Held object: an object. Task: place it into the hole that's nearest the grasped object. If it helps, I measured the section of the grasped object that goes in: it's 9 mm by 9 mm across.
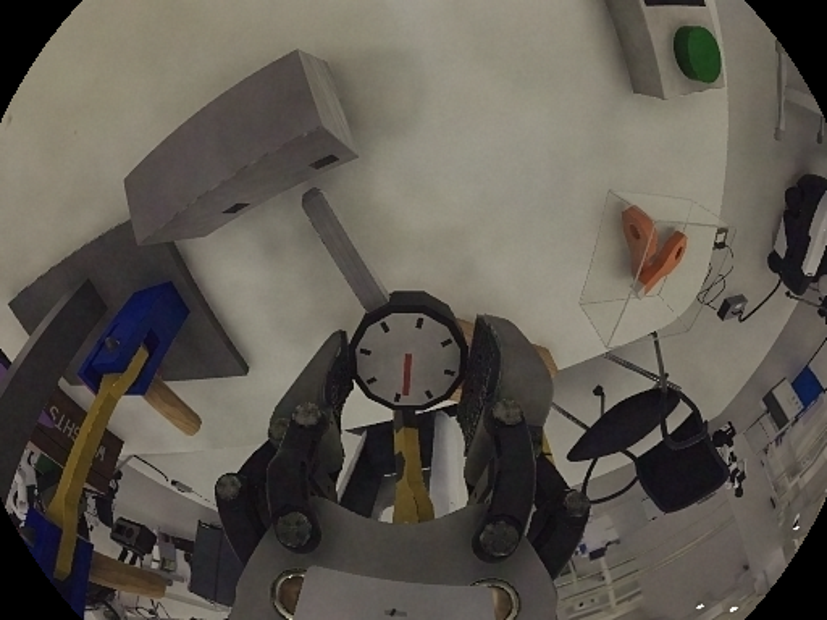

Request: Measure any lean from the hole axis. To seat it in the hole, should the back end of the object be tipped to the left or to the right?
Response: left
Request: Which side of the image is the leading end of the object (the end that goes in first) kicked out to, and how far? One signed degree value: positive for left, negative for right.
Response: 11.2°
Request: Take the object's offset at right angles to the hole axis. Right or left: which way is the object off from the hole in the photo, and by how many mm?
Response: Left, 8.3 mm
